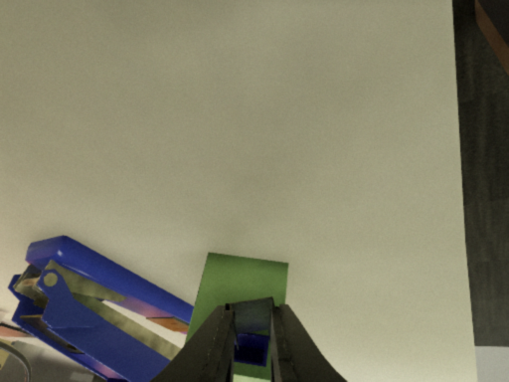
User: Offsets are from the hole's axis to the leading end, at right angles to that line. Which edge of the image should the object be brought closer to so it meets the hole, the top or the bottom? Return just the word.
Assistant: bottom
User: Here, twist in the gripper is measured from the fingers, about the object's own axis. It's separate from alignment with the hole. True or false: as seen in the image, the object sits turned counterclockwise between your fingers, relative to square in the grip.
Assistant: True
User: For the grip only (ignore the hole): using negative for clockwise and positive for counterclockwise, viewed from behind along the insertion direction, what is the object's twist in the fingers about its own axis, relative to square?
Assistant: 10.0°
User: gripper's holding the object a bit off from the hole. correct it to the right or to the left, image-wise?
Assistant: to the left
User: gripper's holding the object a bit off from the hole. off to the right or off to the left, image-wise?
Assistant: to the right
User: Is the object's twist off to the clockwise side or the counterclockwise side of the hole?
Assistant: counterclockwise
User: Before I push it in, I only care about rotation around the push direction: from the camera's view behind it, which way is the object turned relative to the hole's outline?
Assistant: Counterclockwise
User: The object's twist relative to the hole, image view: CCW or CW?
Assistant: CCW
